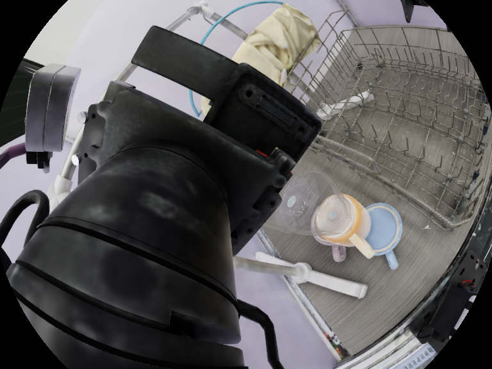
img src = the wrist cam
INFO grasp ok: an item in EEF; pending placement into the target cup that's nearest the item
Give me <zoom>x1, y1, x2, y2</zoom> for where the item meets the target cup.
<zoom>240, 150, 410, 320</zoom>
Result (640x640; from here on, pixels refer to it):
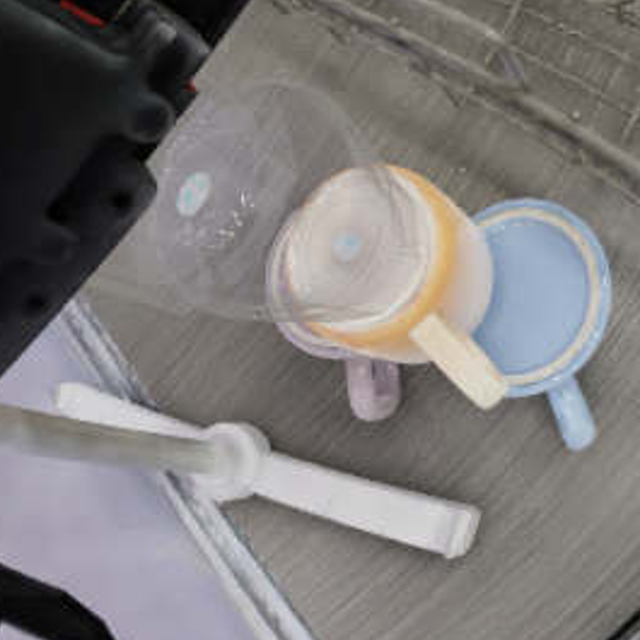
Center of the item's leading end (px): (207, 201)
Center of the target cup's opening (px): (248, 193)
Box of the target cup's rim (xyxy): [159, 87, 351, 306]
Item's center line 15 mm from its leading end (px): (169, 180)
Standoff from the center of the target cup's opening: 33 mm
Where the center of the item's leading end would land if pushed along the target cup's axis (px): (264, 229)
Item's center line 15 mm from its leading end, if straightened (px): (175, 186)
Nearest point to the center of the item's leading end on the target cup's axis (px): (190, 162)
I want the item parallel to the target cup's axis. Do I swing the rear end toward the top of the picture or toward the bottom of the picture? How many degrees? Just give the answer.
Down, 2.9°
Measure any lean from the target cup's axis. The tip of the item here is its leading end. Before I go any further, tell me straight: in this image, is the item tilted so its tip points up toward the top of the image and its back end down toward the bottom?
No
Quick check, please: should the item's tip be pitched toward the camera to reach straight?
No
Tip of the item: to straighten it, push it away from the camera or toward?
Away
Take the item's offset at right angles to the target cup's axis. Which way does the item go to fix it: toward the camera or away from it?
Away from the camera, 13 mm.
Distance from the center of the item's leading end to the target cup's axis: 15 mm
